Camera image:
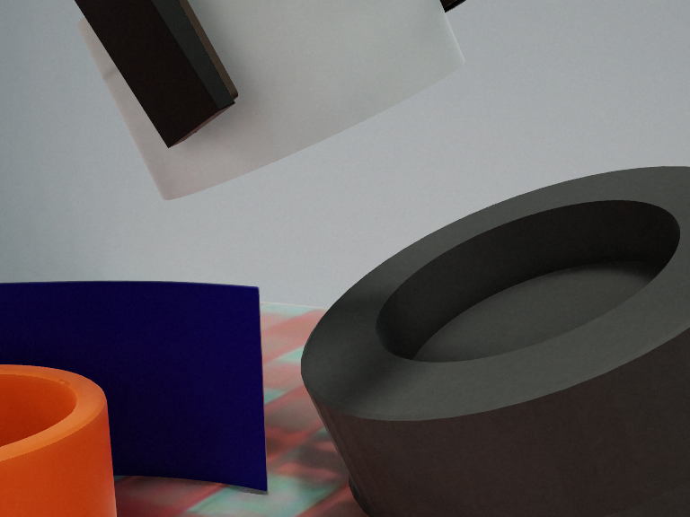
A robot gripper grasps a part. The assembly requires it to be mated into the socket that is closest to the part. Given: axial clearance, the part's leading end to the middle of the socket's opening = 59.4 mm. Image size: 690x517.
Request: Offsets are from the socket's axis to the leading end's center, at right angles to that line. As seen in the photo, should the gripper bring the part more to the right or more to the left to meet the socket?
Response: It should bring it more to the right.

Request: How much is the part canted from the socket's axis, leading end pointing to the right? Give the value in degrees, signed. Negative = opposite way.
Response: 1

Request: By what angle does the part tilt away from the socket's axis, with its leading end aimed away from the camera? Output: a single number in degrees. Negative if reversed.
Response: -6

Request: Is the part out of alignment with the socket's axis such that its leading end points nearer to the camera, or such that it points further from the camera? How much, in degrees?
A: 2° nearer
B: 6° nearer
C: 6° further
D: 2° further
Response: B

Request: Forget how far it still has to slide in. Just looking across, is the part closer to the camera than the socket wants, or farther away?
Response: closer

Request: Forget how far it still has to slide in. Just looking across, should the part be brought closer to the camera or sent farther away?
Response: farther away
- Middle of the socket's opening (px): x=520, y=274
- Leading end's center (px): x=312, y=128
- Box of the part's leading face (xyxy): [162, 59, 464, 200]
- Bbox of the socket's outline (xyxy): [375, 200, 680, 361]
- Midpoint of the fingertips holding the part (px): x=351, y=48
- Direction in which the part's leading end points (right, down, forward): [0.41, 0.89, 0.21]
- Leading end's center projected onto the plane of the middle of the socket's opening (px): x=403, y=332
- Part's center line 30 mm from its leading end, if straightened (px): x=260, y=13
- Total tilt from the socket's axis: 6°
